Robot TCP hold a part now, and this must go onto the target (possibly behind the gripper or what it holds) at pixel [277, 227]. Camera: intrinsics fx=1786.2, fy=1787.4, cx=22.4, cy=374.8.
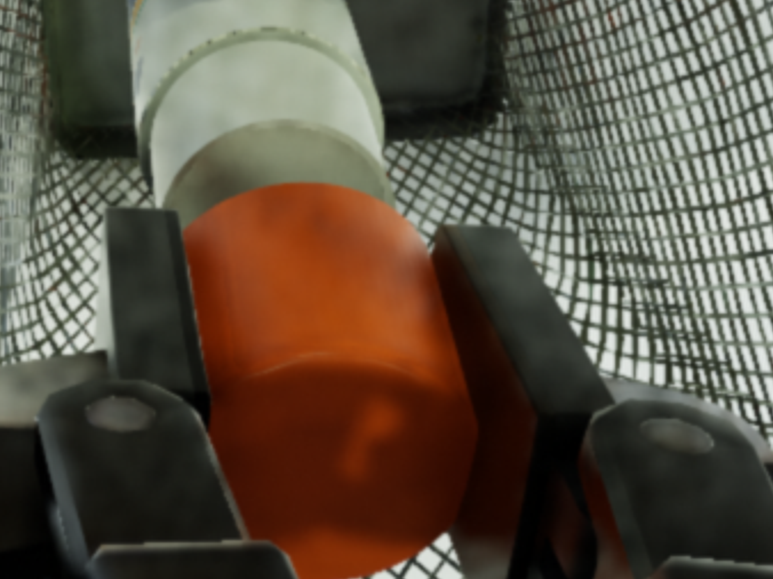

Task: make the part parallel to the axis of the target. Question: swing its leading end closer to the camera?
no
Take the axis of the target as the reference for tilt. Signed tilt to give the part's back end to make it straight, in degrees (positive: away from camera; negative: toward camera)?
-5°
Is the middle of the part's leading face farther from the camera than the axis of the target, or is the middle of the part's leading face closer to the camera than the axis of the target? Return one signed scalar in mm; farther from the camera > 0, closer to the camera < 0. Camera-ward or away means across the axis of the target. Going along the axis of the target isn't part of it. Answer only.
+1.7
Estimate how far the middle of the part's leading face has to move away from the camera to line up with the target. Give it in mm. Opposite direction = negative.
-1.7
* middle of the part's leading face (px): x=291, y=302
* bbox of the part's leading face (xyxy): [148, 180, 436, 412]
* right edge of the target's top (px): x=396, y=203
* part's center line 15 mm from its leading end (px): x=309, y=401
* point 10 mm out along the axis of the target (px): x=287, y=278
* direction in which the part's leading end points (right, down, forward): [0.01, -0.62, 0.78]
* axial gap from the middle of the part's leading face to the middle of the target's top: 11.8 mm
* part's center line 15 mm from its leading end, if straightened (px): x=308, y=389
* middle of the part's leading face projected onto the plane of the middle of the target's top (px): x=279, y=242
